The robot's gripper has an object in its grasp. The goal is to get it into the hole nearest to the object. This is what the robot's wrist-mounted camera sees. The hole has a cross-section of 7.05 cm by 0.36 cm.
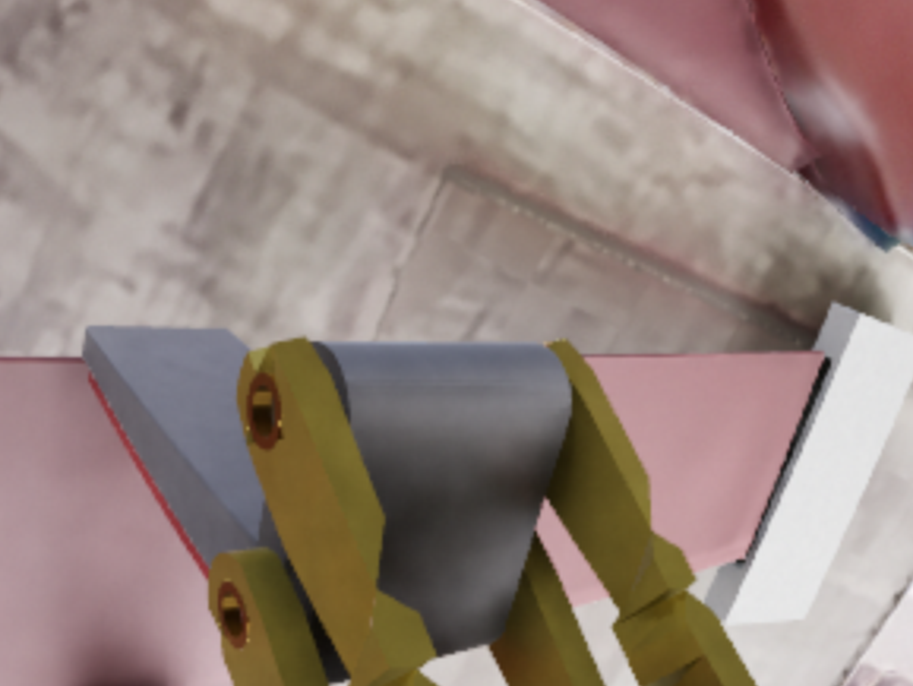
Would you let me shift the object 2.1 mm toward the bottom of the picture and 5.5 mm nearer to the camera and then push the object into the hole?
No. That move goes the wrong way. Swing the object's tail end 11° toward the top of the picture and 3° further from the camera, pivoting on its leading end. Turn it 3° anticlockwise, as seen from its tail end. Move the object 2.1 mm toward the bottom of the picture and 5.5 mm further from the camera. Then slide it straight in.

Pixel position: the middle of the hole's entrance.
(782, 465)

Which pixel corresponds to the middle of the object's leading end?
(782, 457)

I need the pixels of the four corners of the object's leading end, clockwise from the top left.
(822, 351), (826, 353), (745, 556), (741, 553)

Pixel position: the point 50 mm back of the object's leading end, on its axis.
(674, 477)

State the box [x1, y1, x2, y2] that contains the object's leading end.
[741, 351, 826, 556]

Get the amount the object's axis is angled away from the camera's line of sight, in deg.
33°

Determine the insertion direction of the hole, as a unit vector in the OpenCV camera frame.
[0.63, 0.22, 0.74]

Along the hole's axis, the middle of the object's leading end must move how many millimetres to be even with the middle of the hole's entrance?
8.2 mm

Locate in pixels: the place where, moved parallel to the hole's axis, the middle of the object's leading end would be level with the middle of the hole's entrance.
(798, 460)
